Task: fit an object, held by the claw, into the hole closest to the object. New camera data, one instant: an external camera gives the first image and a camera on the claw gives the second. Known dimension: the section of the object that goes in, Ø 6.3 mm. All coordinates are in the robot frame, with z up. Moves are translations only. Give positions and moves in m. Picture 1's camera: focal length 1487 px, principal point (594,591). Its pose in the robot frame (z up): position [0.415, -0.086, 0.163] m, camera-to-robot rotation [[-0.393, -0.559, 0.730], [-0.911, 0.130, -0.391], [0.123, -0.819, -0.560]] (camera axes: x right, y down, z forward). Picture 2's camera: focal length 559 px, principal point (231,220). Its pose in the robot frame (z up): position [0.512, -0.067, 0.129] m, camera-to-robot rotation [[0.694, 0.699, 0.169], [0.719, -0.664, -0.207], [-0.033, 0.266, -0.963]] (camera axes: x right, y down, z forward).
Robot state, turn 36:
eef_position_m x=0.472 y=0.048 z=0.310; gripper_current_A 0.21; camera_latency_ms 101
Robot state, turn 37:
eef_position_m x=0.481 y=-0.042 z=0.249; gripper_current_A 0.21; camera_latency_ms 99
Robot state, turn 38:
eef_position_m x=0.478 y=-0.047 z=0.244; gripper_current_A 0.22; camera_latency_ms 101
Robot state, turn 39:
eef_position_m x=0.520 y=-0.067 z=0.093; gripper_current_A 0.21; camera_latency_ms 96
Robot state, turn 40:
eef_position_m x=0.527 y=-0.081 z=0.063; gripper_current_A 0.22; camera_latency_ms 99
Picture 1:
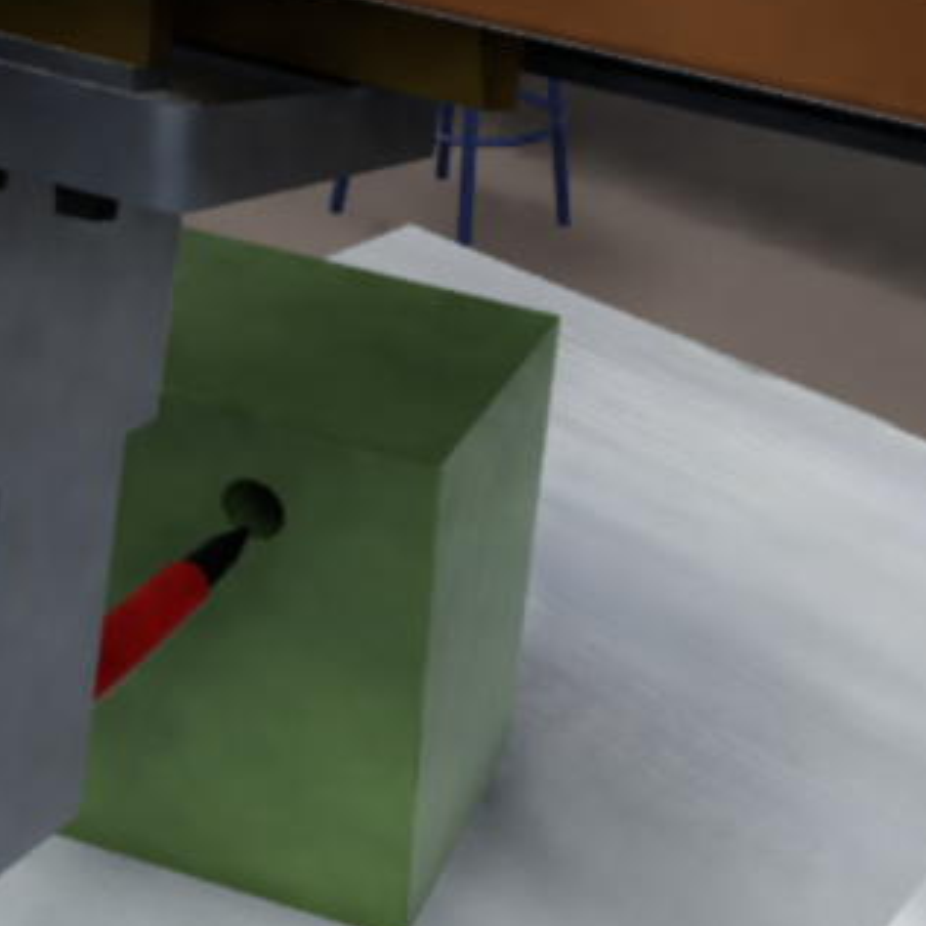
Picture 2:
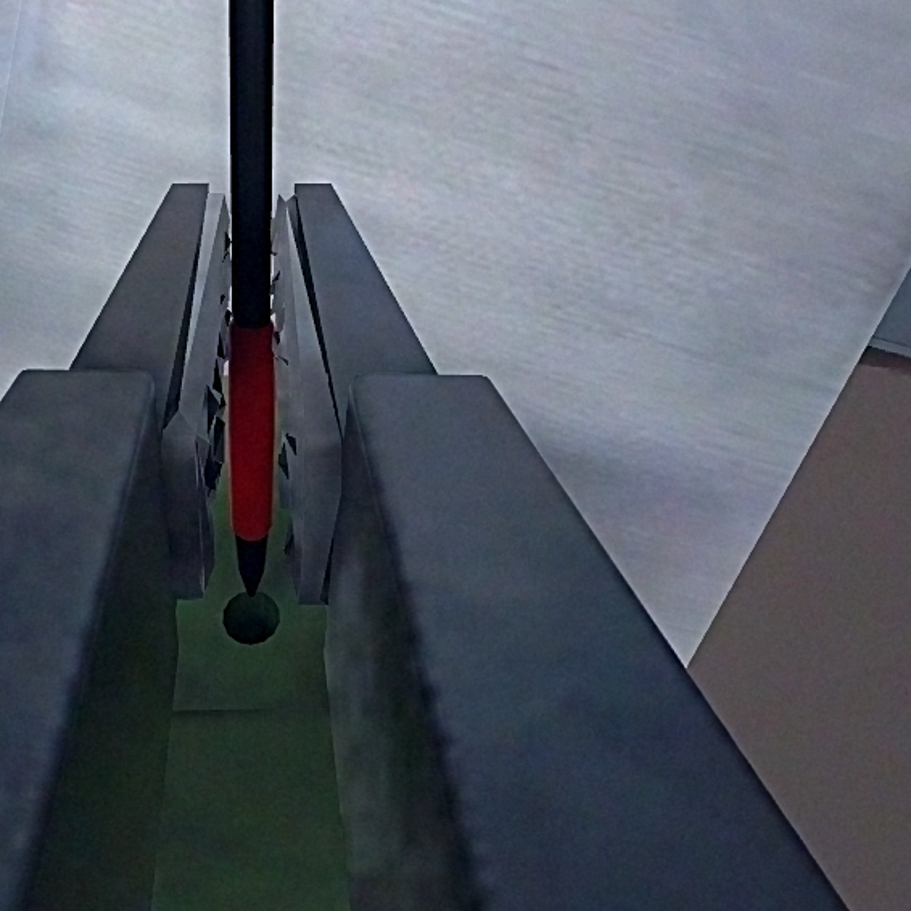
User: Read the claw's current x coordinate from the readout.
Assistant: 0.527
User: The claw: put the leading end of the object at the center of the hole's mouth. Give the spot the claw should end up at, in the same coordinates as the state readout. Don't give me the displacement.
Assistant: x=0.528 y=-0.082 z=0.065
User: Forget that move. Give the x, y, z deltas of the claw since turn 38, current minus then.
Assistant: x=0.049 y=-0.034 z=-0.181
